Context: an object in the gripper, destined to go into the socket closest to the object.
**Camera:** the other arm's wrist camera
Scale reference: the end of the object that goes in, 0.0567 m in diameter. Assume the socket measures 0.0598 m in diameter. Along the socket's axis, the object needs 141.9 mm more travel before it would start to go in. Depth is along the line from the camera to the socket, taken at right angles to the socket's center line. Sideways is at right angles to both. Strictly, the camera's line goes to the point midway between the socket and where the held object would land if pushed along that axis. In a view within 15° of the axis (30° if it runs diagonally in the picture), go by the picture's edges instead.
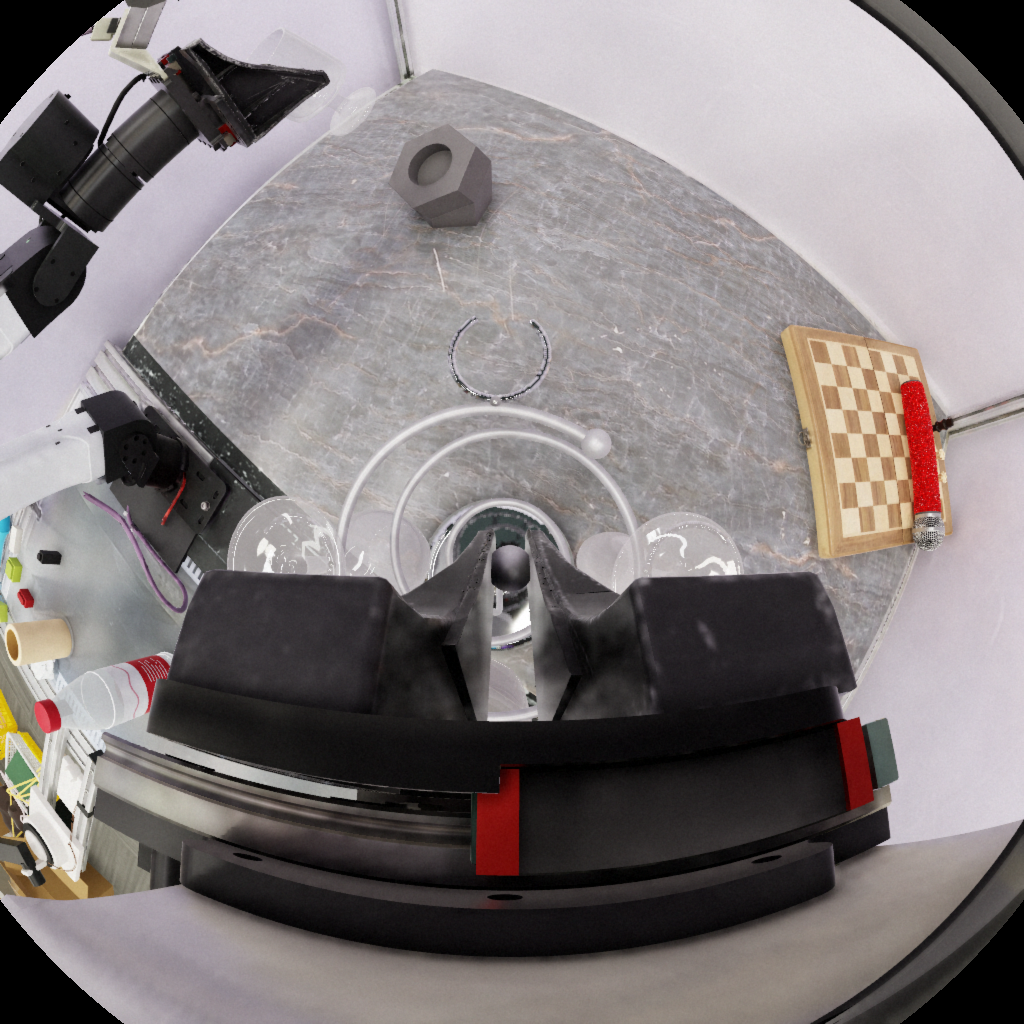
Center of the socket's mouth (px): (429, 164)
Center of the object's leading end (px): (354, 112)
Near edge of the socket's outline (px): (444, 175)
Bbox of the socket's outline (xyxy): [408, 143, 452, 185]
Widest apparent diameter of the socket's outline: 50 px
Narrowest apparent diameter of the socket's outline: 35 px
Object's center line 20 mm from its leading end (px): (338, 103)
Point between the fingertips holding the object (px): (304, 68)
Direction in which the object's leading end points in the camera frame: [0.46, -0.15, 0.88]
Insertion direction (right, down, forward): [0.37, -0.24, 0.90]
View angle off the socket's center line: 43°
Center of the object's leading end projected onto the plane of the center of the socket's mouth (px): (433, 165)

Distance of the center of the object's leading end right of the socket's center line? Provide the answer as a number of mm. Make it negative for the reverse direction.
1.2

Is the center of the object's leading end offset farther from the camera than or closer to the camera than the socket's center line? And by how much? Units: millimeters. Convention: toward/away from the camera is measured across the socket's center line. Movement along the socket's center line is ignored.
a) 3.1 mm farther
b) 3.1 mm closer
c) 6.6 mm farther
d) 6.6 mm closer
d

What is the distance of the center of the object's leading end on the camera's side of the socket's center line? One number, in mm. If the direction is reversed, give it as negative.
6.6

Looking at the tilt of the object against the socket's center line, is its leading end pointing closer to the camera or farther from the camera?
Closer

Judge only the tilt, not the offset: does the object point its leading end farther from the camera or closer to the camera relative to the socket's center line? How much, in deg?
8° closer
